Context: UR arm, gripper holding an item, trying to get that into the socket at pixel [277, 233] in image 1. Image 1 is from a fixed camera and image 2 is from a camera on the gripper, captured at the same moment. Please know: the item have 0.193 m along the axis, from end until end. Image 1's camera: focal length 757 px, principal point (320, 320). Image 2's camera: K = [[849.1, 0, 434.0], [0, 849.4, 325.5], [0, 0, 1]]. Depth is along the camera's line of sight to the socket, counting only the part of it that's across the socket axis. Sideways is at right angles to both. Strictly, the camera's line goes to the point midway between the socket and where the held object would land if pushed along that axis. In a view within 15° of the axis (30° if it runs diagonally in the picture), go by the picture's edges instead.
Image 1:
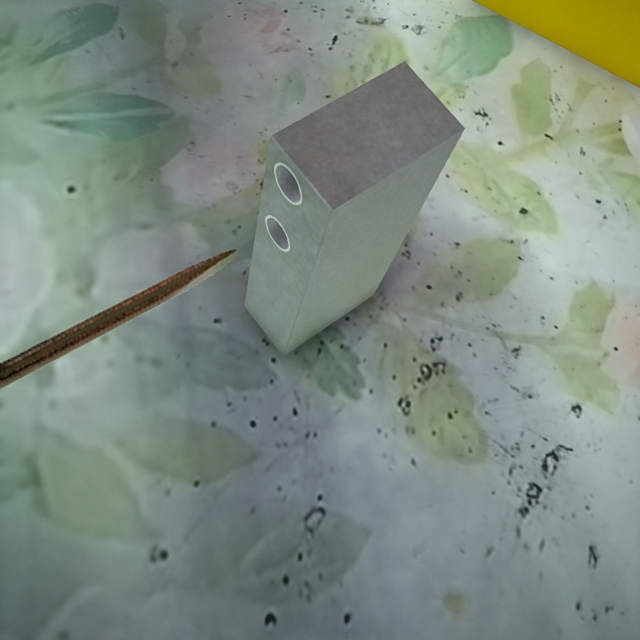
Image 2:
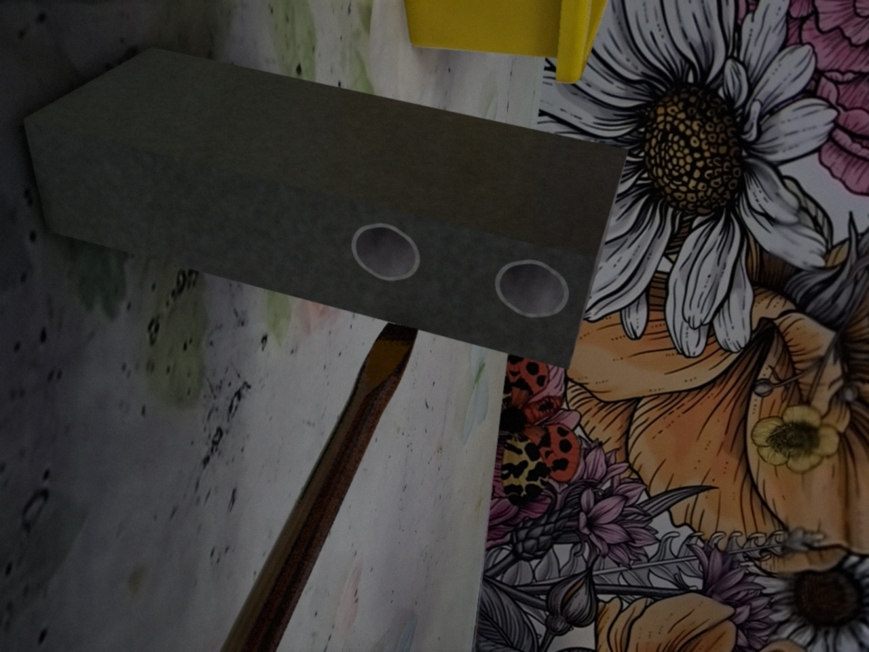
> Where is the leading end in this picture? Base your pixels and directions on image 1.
(234, 254)

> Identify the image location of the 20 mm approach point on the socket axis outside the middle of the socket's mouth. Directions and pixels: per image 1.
(217, 270)

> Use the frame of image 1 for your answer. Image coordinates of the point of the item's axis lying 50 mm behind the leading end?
(54, 347)

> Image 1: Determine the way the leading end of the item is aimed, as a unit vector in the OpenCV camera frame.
[0.80, -0.47, 0.38]

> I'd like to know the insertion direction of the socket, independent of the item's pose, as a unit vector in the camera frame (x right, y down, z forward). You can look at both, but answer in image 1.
[0.78, -0.53, 0.33]

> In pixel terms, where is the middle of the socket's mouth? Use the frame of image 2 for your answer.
(385, 252)

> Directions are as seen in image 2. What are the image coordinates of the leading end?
(402, 327)

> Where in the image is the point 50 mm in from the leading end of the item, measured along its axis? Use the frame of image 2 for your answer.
(285, 573)

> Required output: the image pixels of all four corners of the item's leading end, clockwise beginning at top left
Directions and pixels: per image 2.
(386, 321), (419, 328), (418, 334), (386, 326)

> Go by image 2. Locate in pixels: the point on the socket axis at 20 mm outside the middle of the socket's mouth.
(341, 316)

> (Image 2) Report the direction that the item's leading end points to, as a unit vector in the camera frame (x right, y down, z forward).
[0.23, -0.54, 0.81]

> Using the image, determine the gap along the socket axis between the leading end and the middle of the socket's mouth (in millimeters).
16.4 mm

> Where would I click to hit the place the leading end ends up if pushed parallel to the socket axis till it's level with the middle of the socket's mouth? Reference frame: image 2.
(433, 274)

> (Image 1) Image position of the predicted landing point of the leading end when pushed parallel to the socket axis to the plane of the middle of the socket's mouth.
(285, 223)

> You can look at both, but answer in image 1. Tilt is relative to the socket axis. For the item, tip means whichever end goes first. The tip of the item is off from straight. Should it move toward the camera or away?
toward

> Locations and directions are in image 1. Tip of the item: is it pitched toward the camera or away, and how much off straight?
Away, 3°

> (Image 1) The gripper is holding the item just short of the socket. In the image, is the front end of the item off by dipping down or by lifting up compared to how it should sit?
down

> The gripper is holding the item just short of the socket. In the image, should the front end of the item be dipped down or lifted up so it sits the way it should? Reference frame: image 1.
up

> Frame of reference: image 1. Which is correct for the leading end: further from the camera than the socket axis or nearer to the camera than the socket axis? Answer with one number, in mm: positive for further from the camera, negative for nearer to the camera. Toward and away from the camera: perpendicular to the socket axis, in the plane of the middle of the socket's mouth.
-9.1

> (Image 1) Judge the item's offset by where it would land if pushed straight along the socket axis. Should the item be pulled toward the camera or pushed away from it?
pushed
